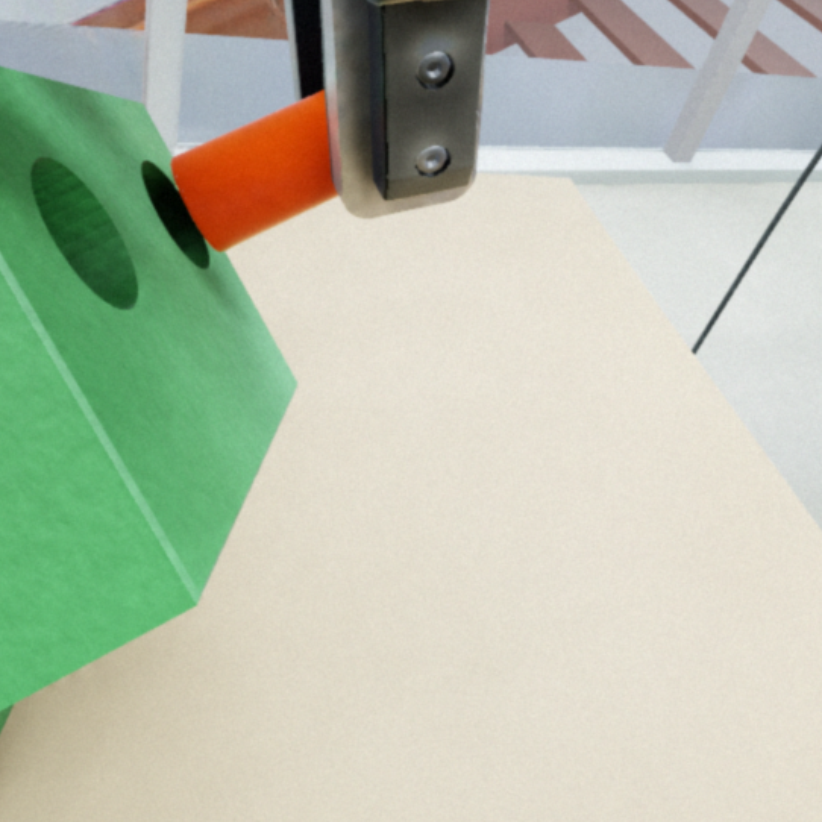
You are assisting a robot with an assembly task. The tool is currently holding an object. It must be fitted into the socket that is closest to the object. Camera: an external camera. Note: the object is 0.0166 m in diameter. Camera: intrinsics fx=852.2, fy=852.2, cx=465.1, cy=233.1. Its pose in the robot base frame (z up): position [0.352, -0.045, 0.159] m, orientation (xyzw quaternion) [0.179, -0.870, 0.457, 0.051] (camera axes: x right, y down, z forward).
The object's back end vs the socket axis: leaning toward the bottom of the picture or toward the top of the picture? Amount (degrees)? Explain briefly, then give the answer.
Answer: Leading end at (195, 206)
20 mm back along its center line: (311, 152)
If it were straight, that would be at (308, 147)
The difference has a component of 5.4 px toward the bottom of the picture
At about 6.37 px/mm, that's 5.4 / 6.37 = 0.8 mm
Its back end leans asin(0.8 / 20) = 2° that way, so its leading end points toward the top of the picture
Answer: Down, 2 deg
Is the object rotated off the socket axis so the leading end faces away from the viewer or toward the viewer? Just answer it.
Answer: Toward
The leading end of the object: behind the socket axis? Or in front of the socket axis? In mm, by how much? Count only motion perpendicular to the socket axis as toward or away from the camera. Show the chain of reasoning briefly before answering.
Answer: Leading end at (195, 206), socket at (176, 215)
Gap along the axis ≈ 3.2 mm
Pushed straight in, it lands at (177, 215)
Its miss has a component of 0.0 px away from the viewer
Scale that way ≈ 1.58 px/mm
Offset = 0.0 / 1.58 = 0.0 mm
Answer: 0.0 mm
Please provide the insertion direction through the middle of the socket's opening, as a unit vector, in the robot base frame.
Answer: [0.65, 0.51, -0.56]
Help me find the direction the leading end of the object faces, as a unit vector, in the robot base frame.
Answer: [0.67, 0.54, -0.50]
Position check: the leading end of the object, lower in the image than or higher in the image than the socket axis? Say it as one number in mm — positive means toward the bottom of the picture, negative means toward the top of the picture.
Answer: 0.1
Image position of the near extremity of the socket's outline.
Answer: (162, 222)
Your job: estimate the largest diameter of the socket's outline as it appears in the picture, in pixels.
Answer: 124 px
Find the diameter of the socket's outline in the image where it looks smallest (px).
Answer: 31 px
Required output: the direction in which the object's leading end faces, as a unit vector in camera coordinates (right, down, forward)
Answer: [-0.90, 0.43, -0.10]
